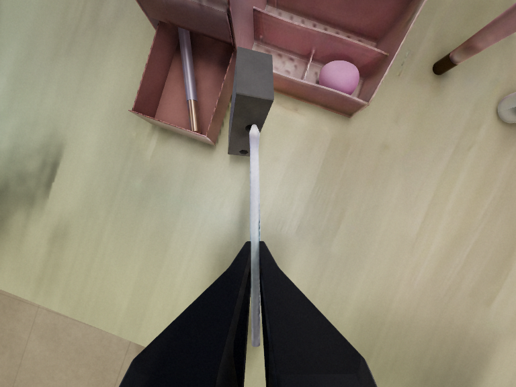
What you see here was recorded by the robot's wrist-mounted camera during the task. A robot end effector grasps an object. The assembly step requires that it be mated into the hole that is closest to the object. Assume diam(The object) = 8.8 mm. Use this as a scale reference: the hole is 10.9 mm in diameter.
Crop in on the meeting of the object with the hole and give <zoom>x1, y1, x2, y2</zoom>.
<zoom>200, 90, 300, 190</zoom>
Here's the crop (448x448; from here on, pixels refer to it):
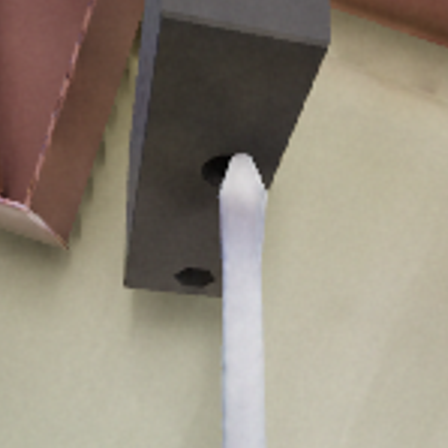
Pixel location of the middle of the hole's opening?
(228, 172)
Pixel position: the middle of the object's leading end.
(241, 160)
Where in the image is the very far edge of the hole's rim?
(229, 189)
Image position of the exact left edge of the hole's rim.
(200, 172)
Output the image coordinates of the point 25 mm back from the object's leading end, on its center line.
(242, 276)
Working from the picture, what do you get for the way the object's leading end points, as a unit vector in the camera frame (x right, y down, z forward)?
[-0.01, -0.95, 0.32]
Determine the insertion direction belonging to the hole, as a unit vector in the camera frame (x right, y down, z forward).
[-0.01, -0.97, 0.25]
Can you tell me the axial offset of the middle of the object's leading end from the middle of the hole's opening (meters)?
0.0024
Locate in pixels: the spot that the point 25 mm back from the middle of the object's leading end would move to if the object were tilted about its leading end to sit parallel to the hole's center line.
(242, 282)
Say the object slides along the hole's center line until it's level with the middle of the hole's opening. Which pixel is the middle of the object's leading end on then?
(241, 149)
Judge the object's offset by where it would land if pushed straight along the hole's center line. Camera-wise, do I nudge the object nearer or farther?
farther
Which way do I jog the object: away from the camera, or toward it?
away
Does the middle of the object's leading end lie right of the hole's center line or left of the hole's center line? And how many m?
0.0025 m right
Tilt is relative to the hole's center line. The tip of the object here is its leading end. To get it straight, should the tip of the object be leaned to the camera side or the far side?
Lean it 4° to the camera side.
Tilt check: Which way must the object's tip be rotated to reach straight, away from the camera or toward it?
The tip must be rotated 4° toward the camera.
